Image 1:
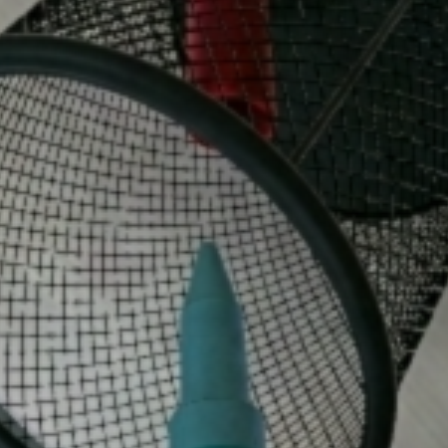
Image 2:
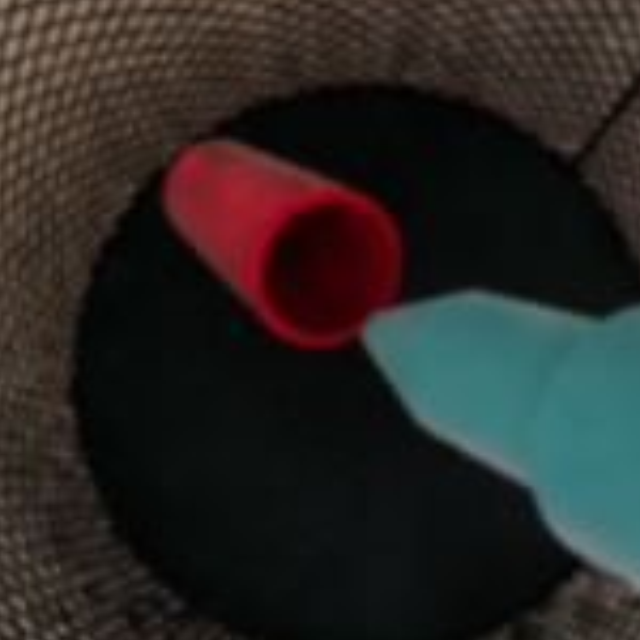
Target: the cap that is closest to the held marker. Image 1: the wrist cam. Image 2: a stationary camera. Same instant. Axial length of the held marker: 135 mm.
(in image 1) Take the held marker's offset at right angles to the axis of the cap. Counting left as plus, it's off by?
4.8 mm
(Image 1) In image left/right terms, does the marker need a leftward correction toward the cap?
No
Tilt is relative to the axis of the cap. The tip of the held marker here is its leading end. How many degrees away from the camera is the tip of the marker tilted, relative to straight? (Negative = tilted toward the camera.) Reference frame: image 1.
7°
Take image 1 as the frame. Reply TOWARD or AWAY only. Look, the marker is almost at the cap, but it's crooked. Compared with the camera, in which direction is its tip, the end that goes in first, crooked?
AWAY
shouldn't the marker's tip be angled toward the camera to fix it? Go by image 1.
yes
